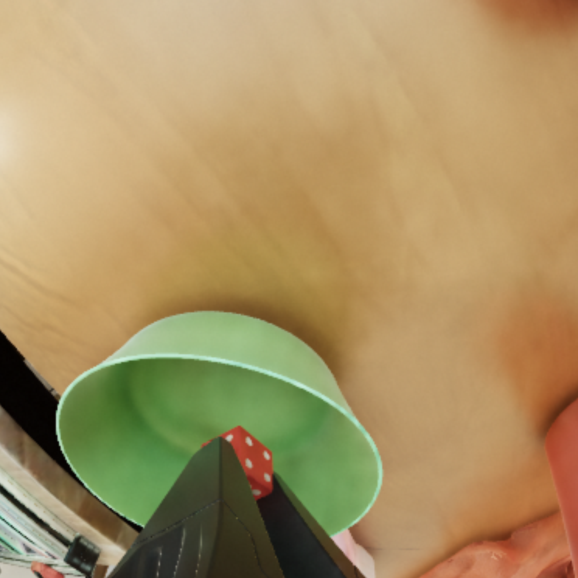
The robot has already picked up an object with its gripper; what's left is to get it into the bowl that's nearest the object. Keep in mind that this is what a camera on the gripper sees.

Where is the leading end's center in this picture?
(236, 447)
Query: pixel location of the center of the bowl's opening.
(210, 483)
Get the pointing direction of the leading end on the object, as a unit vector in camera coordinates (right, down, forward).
[0.06, -0.44, 0.90]
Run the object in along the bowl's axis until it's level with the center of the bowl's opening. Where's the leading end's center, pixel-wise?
(240, 427)
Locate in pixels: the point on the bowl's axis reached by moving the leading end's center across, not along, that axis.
(205, 501)
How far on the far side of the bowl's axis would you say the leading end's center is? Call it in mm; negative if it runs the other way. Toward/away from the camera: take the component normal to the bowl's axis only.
-34.6
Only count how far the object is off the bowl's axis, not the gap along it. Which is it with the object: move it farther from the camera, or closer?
Move it farther from the camera, 34.6 mm.
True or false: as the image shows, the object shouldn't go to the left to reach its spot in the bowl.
False
